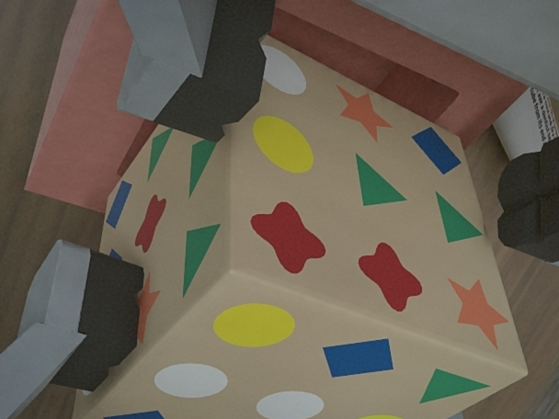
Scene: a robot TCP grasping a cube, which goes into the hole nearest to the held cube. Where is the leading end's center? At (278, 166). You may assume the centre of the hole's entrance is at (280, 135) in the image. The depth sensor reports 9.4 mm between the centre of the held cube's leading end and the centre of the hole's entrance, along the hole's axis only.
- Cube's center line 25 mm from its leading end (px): (282, 257)
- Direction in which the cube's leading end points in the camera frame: [-0.04, -0.76, 0.64]
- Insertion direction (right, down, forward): [-0.04, -0.77, 0.64]
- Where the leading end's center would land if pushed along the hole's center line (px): (276, 137)
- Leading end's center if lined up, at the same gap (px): (281, 165)
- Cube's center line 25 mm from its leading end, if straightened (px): (282, 257)

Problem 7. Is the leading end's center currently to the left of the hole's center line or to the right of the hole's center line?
Left

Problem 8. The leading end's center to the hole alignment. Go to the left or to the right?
Right

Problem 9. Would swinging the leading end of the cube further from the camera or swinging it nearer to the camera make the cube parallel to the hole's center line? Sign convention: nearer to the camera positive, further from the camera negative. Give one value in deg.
0.3

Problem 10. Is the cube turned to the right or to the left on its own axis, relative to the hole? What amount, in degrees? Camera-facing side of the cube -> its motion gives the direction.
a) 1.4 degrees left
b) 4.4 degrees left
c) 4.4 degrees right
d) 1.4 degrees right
c

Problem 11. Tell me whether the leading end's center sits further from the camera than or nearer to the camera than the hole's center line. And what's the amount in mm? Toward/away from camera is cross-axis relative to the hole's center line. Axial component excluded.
0 mm

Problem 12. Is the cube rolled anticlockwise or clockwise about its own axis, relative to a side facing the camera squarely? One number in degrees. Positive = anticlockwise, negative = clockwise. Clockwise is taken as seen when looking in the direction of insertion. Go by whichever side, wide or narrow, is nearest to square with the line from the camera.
-35.3
